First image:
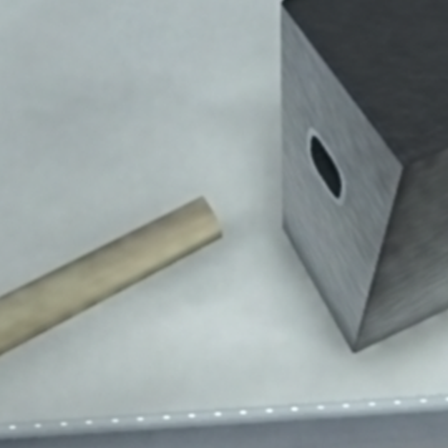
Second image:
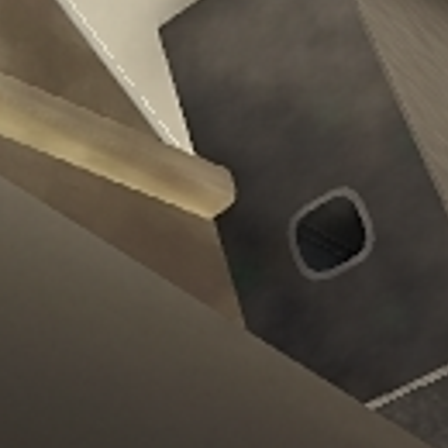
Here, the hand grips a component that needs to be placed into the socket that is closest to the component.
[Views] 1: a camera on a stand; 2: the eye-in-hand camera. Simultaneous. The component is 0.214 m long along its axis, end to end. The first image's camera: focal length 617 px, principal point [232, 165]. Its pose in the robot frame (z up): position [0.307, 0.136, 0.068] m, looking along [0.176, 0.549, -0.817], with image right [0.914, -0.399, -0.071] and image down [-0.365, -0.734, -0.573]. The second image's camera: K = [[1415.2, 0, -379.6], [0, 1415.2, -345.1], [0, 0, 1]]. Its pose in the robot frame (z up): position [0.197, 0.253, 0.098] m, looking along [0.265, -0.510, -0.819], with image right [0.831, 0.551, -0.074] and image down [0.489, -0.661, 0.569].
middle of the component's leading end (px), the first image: [212, 216]
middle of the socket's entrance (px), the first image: [325, 166]
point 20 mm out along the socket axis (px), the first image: [183, 225]
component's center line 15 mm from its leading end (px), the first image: [98, 273]
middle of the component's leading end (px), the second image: [215, 193]
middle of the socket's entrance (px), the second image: [329, 234]
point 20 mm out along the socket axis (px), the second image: [196, 161]
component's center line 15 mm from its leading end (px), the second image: [101, 144]
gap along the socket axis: 16.5 mm
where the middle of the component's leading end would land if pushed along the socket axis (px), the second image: [324, 252]
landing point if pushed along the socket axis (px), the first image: [330, 167]
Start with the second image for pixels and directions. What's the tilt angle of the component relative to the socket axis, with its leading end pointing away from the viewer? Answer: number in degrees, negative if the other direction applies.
-3
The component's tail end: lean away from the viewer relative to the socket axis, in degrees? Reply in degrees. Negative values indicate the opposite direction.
3
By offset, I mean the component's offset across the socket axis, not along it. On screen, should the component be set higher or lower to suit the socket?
higher
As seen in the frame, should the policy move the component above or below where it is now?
Above
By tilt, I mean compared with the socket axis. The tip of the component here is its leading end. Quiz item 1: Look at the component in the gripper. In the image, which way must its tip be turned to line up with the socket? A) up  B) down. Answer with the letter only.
B
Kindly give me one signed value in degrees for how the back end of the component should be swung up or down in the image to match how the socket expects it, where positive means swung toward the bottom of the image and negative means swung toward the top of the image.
-4°
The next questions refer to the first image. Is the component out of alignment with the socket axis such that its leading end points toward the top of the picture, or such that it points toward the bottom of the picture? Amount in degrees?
4° up
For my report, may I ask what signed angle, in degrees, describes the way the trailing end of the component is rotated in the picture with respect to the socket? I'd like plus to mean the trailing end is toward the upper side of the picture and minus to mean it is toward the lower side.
-4°
